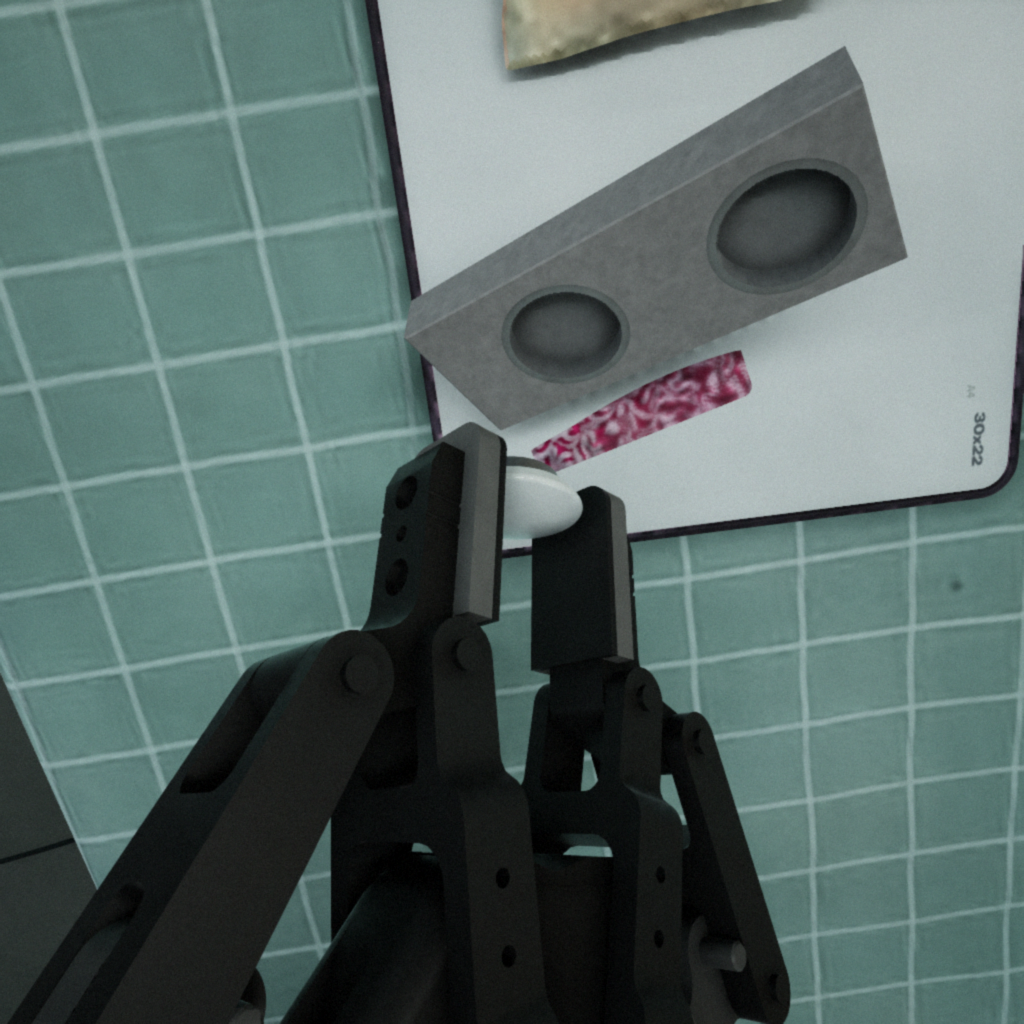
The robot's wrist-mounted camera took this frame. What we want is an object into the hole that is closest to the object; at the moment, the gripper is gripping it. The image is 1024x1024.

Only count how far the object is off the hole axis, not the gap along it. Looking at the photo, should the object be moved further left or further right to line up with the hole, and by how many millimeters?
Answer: Further right, 11.4 mm
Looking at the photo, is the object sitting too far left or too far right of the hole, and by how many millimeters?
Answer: Too far left, 11.4 mm
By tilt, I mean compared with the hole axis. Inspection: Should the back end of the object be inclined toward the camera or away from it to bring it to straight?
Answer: The back end should be inclined 8° toward the camera.
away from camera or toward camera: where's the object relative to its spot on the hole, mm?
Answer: toward camera, 10.8 mm
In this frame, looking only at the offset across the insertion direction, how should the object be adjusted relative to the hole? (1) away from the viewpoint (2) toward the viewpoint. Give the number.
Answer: 1
